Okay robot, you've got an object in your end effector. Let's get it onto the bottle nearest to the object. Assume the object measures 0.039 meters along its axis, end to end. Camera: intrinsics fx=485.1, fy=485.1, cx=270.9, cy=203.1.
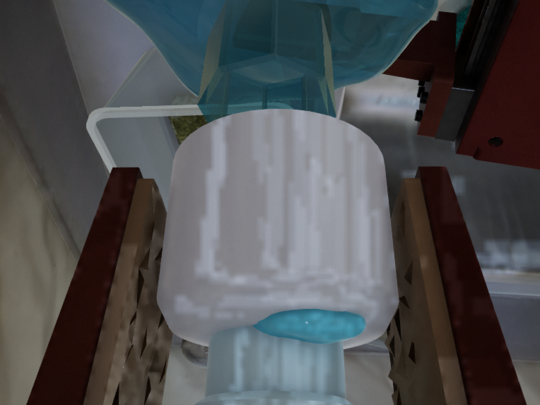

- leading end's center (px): (278, 176)
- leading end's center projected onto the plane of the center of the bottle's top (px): (280, 83)
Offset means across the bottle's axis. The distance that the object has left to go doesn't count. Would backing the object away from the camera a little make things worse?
No
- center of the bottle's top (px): (267, 110)
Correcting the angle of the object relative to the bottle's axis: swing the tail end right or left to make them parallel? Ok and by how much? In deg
1 degree left
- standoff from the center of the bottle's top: 21 mm
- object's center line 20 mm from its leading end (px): (277, 308)
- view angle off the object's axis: 58 degrees
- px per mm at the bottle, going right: 5.4
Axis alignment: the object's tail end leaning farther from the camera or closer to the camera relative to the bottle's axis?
farther
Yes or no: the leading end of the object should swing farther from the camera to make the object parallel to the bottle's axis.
yes
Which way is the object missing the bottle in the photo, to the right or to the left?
It's missing it to the right.
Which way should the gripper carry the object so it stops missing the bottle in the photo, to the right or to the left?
It should carry it to the left.
